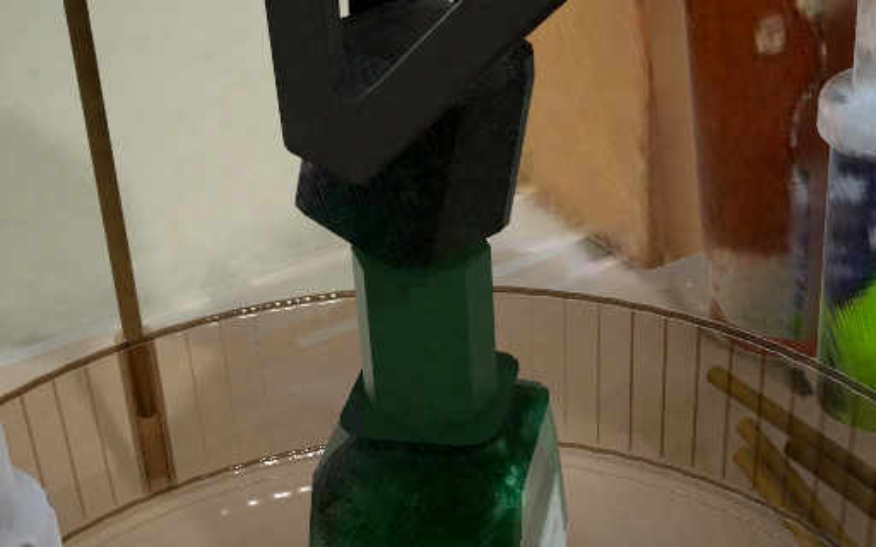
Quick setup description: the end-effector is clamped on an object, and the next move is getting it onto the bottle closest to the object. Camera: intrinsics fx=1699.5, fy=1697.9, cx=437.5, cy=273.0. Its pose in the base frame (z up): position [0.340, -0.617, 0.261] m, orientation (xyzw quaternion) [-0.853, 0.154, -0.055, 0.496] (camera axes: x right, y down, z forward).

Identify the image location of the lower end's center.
(402, 209)
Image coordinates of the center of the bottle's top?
(420, 246)
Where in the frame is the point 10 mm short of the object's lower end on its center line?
(411, 158)
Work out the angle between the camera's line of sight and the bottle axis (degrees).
60.8°
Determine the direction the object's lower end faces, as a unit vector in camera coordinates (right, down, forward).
[-0.15, 0.83, 0.54]
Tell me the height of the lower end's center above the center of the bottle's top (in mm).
6.5 mm
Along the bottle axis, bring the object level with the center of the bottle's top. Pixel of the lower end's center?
(405, 243)
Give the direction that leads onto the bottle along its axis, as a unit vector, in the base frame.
[0.00, 0.00, -1.00]
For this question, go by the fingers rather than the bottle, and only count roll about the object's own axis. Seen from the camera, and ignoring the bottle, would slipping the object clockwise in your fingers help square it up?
No
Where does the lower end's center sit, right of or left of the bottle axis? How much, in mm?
left, 2.5 mm
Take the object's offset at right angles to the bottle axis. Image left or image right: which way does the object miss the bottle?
Image left
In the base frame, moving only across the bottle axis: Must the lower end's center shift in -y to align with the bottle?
yes
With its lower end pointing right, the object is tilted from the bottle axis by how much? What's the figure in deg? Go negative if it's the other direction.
-12.0
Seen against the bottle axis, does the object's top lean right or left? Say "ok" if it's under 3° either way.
right
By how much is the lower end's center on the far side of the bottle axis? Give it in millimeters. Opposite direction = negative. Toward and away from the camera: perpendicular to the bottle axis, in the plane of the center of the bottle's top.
1.4
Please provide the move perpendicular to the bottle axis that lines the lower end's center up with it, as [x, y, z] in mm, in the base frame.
[2.0, -2.0, 0.0]
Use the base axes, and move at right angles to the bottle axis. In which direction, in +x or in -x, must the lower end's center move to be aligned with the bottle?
+x
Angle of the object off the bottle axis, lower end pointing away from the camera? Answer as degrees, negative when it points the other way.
3.6
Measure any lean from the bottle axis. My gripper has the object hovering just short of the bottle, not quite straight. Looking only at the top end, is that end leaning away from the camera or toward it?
Toward the camera.
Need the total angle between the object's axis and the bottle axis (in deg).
12.5°
